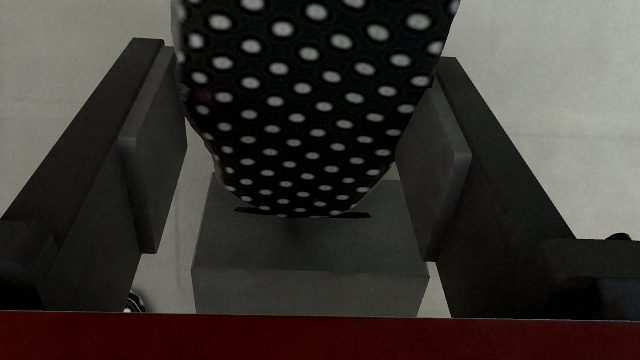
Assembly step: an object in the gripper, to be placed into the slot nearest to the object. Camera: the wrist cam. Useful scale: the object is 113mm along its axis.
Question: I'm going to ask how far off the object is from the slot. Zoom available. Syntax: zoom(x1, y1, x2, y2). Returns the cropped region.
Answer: zoom(130, 0, 460, 330)
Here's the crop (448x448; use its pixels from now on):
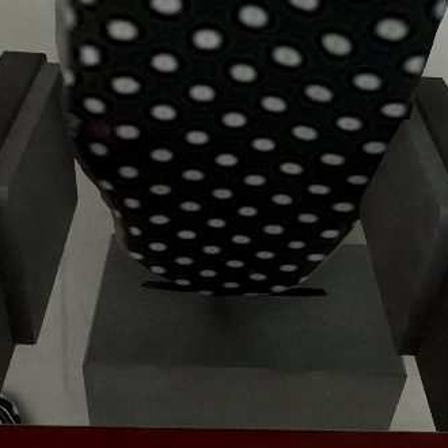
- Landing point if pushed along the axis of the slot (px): [224, 296]
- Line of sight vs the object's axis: 23 degrees
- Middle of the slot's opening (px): [235, 289]
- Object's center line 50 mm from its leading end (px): [232, 187]
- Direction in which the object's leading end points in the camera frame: [-0.07, 0.46, 0.89]
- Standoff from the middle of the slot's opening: 0.7 mm
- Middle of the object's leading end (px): [224, 294]
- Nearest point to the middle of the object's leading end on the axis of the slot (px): [235, 287]
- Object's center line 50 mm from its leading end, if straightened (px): [236, 116]
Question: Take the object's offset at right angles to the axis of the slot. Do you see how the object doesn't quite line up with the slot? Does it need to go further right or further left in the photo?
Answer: It needs to go further right.
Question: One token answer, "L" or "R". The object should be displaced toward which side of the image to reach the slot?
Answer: R
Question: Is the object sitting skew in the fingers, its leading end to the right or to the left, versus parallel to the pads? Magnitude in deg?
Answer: Right, 1 degree
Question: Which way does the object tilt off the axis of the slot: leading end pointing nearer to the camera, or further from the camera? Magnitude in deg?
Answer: Further, 22 degrees
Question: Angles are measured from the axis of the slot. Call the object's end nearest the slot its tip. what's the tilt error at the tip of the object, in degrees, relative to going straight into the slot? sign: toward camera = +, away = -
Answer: -22°
